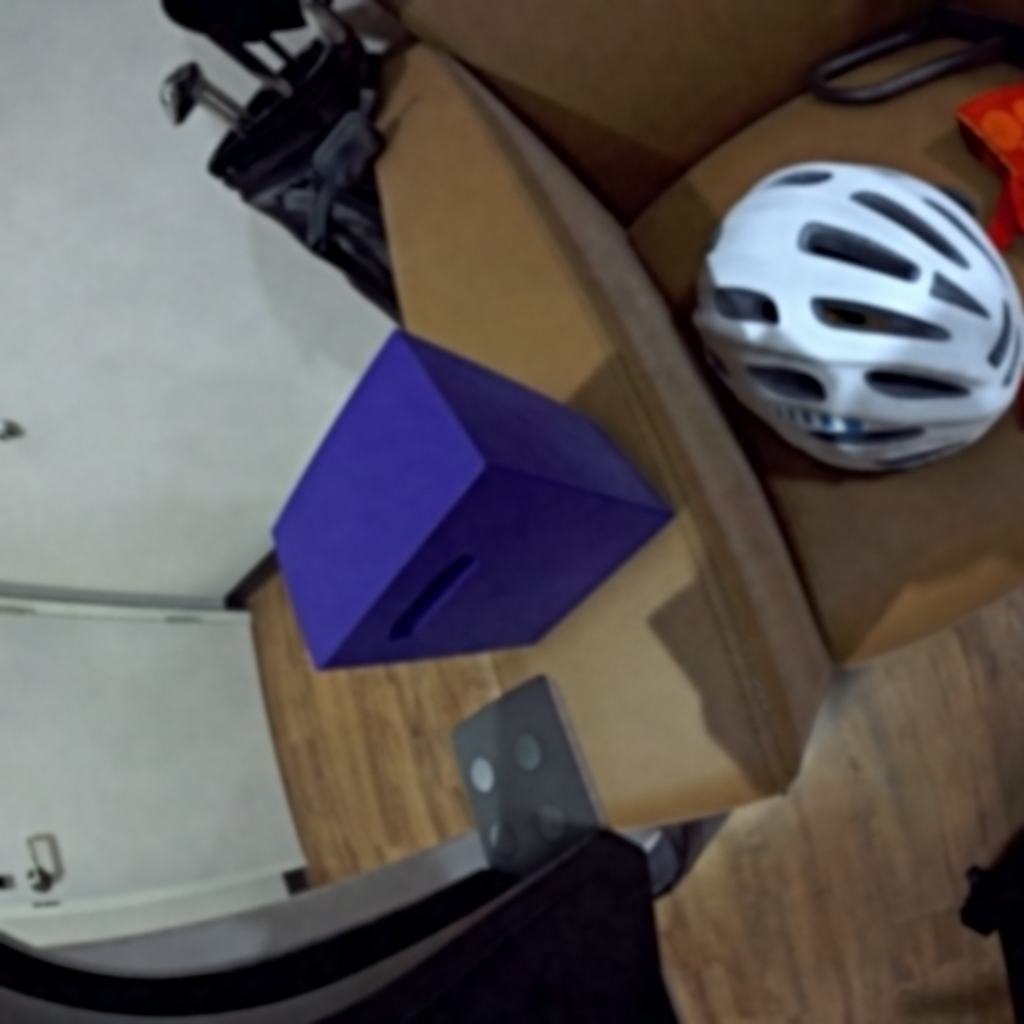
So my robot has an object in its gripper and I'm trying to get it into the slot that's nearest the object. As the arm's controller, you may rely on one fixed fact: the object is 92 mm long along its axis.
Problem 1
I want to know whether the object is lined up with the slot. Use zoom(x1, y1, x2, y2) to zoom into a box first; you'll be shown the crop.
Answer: zoom(180, 460, 680, 960)
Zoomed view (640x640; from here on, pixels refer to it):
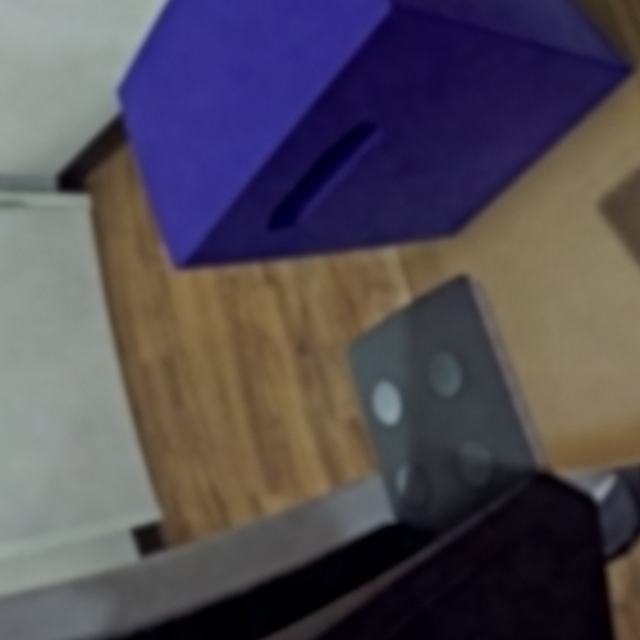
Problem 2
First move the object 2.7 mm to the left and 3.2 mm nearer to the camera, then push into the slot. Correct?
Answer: Not yet. Swing the object's tail end 11.1 deg to the right and 5.7 deg further from the camera, pivoting on its leading end. Then make that move, and slide it straight in.
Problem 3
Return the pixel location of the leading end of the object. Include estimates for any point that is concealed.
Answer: (406, 313)
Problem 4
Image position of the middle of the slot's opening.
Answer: (319, 181)
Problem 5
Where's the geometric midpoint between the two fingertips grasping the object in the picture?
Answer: (476, 514)
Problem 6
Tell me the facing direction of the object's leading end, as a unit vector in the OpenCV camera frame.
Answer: [-0.29, -0.74, 0.60]
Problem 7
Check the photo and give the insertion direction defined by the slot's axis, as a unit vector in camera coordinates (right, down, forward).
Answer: [-0.48, -0.73, 0.49]
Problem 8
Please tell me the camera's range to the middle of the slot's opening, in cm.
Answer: 12.4 cm
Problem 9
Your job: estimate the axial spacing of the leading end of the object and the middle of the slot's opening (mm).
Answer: 28.6
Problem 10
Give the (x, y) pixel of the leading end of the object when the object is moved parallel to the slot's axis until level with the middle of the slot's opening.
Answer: (335, 181)
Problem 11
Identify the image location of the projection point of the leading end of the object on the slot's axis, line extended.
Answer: (391, 317)
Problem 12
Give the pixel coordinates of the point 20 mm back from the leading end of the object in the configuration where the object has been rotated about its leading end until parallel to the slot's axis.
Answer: (464, 413)
